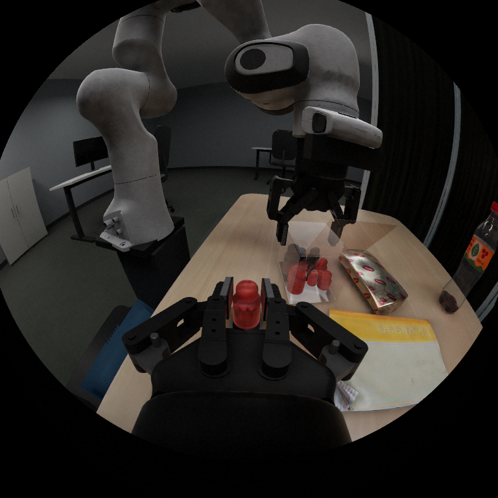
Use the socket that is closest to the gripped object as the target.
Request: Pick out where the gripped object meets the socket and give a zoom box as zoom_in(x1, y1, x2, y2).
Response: zoom_in(210, 270, 310, 370)
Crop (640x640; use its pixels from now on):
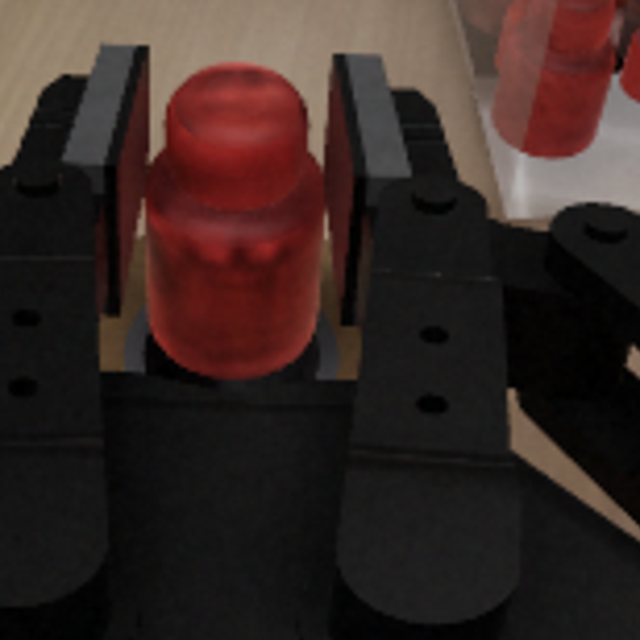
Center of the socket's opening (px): [231, 353]
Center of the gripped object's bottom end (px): [232, 312]
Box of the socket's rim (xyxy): [143, 284, 319, 428]
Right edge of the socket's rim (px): [320, 356]
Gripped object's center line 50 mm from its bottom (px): [237, 111]
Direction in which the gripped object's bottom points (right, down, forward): [-0.02, 0.84, 0.54]
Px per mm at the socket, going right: 5.7
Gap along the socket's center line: 8 mm
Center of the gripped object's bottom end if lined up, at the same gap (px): [232, 329]
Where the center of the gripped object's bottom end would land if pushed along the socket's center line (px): [231, 337]
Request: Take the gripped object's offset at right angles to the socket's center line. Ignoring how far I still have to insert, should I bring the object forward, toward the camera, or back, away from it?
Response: I should bring it forward.
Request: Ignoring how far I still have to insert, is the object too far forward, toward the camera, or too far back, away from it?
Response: It's too far back.
